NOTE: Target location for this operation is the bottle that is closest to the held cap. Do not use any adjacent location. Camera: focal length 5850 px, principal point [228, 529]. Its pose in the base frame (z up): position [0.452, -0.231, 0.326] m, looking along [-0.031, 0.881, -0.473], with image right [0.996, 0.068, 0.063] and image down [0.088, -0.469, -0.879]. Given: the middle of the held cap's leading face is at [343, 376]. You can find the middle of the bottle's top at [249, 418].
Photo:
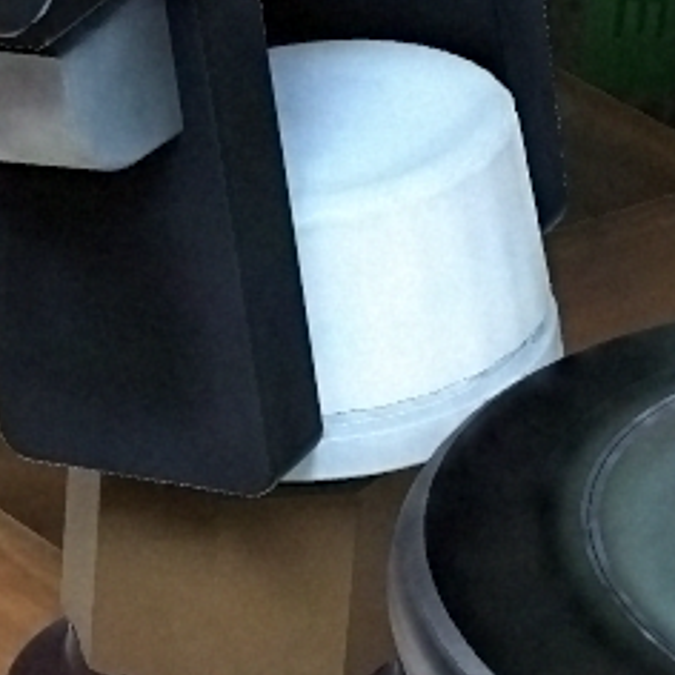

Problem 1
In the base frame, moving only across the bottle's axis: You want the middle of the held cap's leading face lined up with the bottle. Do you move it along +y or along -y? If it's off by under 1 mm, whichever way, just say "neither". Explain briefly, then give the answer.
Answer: Move right ≈ -6.1 mm, along [1.00, 0.02, 0.00]
Move to the far side ≈ 2.8 mm, along [-0.02, 1.00, 0.00]
y: -6.1 × 0.02 + 2.8 × 1.0 = 2.7 mm
Final answer: +y

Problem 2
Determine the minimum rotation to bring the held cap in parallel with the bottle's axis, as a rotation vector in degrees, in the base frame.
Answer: [-1, 11, 0]

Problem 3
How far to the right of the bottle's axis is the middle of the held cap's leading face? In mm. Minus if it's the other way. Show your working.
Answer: Bottom at [343, 376], bottle at [249, 418]
Gap along the axis ≈ 5.1 mm
Pushed straight on, it lands at [337, 443]
Its miss has a component of 89.5 px right
Scale that way ≈ 14.61 px/mm
Offset = 89.5 / 14.61 = 6.1 mm
Final answer: 6.1

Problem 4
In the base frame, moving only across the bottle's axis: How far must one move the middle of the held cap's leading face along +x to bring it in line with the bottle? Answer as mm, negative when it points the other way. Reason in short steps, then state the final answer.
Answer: Move right ≈ -6.1 mm, along [1.00, 0.02, 0.00]
Move to the far side ≈ 2.8 mm, along [-0.02, 1.00, 0.00]
x: -6.1 × 1.0 + 2.8 × -0.02 = -6.2 mm
Final answer: -6.2

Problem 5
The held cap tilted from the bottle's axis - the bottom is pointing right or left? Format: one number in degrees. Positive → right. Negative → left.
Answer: 11

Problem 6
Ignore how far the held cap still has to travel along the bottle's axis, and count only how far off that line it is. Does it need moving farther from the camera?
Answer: Yes.

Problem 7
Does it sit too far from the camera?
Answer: No.

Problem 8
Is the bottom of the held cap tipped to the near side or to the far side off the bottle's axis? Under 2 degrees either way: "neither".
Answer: neither

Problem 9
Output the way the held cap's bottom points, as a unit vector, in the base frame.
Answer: [0.19, 0.02, -0.98]

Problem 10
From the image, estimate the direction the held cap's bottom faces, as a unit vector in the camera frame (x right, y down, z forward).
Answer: [0.13, 0.87, 0.47]

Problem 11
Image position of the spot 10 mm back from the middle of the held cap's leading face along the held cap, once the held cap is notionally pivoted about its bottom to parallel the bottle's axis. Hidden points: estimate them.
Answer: [353, 243]
